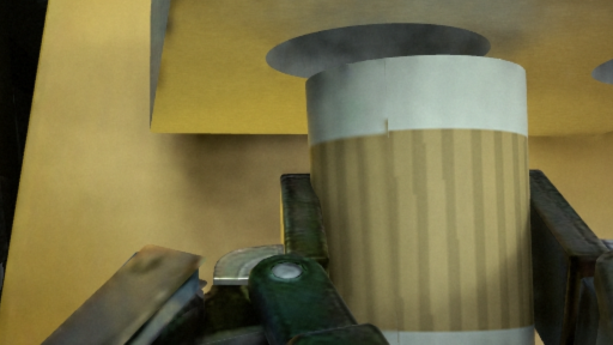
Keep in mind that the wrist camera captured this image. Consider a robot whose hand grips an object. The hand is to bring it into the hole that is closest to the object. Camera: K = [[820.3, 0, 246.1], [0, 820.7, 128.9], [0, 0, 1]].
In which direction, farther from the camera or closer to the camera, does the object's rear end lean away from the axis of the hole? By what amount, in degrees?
1.1° farther
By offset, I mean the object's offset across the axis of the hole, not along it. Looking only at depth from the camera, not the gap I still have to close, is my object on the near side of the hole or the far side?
It's on the far side.
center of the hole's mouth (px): (375, 56)
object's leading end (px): (412, 80)
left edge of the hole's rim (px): (266, 63)
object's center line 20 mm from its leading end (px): (417, 181)
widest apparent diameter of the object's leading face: 220 px
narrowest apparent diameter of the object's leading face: 44 px
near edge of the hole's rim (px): (371, 24)
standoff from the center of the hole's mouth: 5.0 mm
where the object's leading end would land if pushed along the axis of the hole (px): (411, 56)
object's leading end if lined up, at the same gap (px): (376, 80)
